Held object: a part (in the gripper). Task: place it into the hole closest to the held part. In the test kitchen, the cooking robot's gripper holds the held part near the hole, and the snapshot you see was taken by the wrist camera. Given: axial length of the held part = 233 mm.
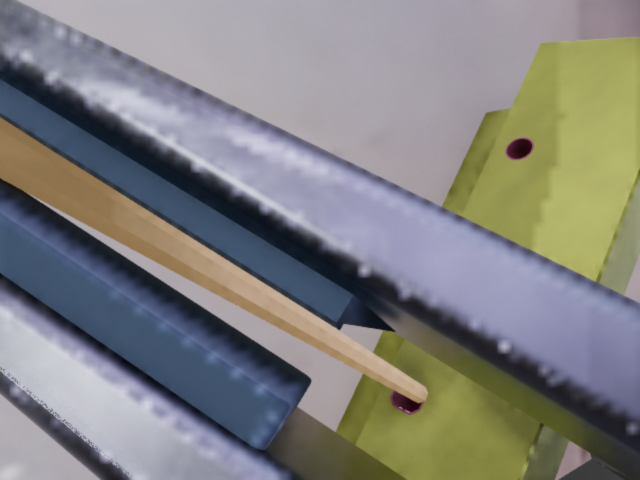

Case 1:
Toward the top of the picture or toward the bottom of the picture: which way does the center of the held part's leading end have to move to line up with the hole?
Down
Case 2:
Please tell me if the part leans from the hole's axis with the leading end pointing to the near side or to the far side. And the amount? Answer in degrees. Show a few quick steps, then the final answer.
If it were straight, the part would be seen about 26° from end-on
It's seen about 29° from end-on
Its rear end leans 29 - 26 = 3° to the far side, so its leading end points to the near side
Answer: Near side, 3°
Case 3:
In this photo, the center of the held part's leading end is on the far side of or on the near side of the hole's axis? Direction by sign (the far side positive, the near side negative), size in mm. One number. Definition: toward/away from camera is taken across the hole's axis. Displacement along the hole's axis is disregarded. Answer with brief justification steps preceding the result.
Leading end at (417, 393), hole at (407, 396)
Gap along the axis ≈ 2.4 mm
Pushed straight in, it lands at (421, 395)
Its miss has a component of 12.1 px to the near side
Scale that way ≈ 3.68 px/mm
Offset = 12.1 / 3.68 = 3.3 mm
Answer: -3.3
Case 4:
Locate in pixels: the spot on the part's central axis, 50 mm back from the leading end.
(295, 321)
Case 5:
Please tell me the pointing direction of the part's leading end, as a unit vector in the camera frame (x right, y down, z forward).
[0.58, 0.47, 0.67]
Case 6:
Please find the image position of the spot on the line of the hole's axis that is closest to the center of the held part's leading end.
(403, 394)
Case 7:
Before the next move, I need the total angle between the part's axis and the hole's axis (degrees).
3°
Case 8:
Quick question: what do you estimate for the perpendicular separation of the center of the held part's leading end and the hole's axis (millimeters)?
3.8 mm
